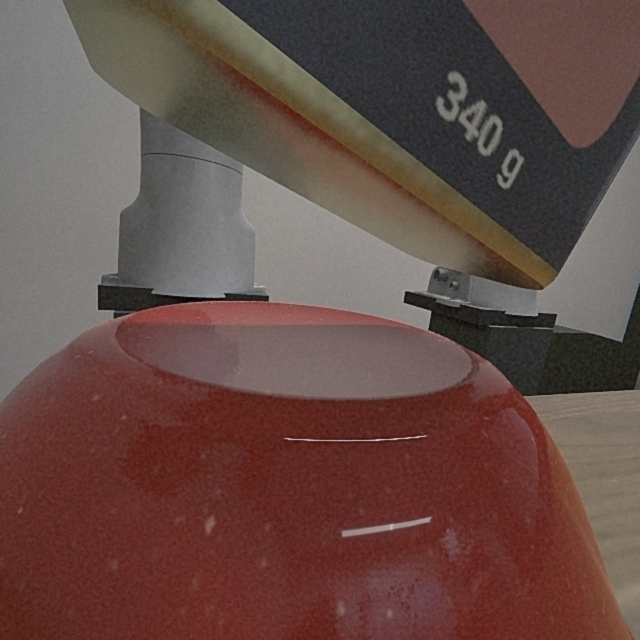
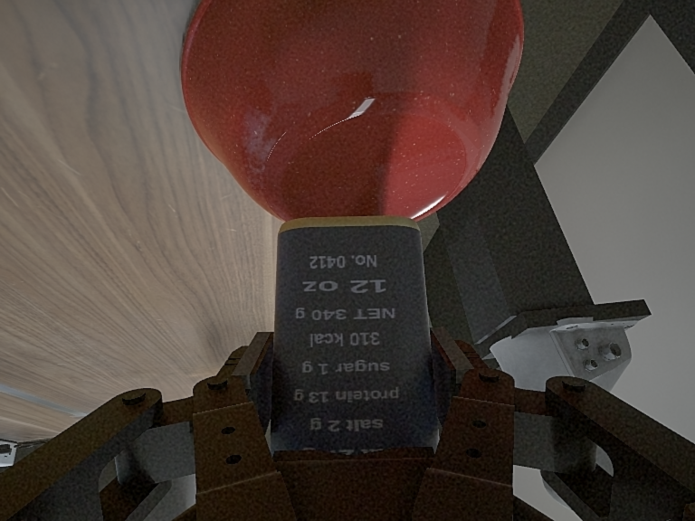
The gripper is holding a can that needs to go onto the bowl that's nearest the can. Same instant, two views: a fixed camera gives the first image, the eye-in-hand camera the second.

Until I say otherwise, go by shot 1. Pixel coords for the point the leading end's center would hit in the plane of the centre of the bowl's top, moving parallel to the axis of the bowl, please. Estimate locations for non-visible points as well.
[331, 347]
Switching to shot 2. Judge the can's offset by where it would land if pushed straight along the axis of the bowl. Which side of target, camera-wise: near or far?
Near.
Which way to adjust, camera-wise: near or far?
Far.
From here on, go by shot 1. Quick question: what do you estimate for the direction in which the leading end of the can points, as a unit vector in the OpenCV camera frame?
[-0.39, 0.91, 0.16]
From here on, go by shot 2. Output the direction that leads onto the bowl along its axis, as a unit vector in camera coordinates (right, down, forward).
[-0.15, -0.88, 0.45]
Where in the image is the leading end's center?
[348, 248]
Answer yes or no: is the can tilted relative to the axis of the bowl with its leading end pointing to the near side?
Yes
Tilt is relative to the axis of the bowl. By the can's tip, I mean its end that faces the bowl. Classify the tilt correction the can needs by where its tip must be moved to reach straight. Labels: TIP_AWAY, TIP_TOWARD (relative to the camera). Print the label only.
TIP_AWAY
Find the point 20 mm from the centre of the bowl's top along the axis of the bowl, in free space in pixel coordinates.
[380, 223]
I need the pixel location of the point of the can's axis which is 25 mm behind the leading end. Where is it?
[349, 309]
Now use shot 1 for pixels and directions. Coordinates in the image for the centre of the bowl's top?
[302, 329]
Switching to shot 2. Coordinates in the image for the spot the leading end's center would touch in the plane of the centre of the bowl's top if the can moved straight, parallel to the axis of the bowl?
[338, 189]
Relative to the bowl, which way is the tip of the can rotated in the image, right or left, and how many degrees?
Right, 9 degrees
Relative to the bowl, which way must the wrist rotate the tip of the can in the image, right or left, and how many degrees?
Left, 9 degrees
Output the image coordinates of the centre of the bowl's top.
[372, 185]
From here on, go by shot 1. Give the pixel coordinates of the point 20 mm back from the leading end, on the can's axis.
[391, 102]
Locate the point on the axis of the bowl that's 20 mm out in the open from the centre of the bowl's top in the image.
[311, 251]
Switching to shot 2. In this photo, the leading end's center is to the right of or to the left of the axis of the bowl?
Left
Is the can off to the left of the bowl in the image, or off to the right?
It's off to the left.
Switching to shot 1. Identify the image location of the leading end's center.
[349, 203]
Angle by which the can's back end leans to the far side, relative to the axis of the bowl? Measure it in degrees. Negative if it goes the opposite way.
1
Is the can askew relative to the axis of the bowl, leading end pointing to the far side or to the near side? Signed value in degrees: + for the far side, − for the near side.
-1
